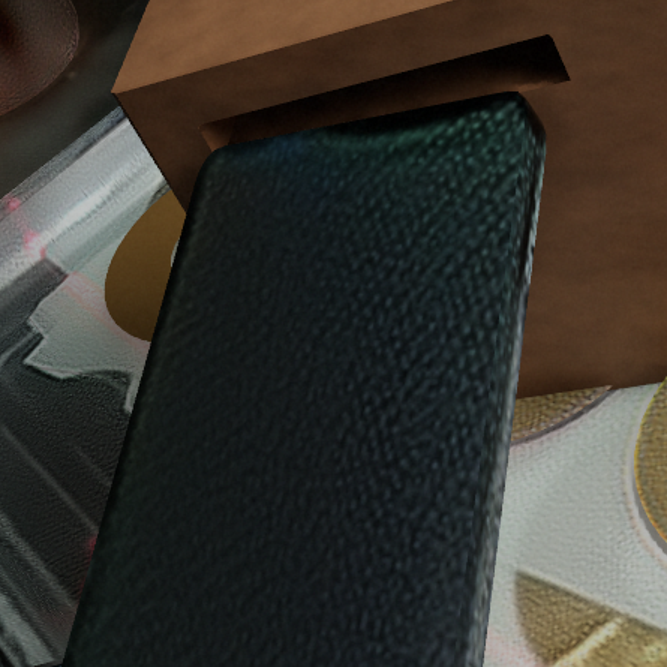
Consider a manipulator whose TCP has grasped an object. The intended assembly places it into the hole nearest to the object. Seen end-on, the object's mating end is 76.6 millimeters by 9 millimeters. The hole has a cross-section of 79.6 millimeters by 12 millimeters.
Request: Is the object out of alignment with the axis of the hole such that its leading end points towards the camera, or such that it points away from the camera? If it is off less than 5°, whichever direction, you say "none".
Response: towards
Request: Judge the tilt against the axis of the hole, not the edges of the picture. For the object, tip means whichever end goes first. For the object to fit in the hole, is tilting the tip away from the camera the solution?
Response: Yes
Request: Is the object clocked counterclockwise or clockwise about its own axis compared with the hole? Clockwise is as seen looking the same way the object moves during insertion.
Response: counterclockwise
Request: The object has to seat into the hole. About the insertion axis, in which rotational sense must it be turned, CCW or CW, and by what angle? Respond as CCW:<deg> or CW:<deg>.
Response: CW:3
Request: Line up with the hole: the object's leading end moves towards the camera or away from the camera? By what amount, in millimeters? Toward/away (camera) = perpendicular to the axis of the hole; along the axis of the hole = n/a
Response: 0 mm
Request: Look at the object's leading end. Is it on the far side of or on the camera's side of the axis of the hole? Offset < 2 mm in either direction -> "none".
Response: none
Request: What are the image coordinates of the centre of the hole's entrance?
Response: (375, 103)
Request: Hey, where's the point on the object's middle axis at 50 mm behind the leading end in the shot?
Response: (324, 340)
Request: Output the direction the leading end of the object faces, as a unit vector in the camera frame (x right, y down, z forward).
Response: [0.24, -0.82, 0.52]
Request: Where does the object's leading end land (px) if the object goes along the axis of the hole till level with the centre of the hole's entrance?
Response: (375, 102)
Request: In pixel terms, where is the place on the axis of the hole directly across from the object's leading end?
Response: (369, 130)
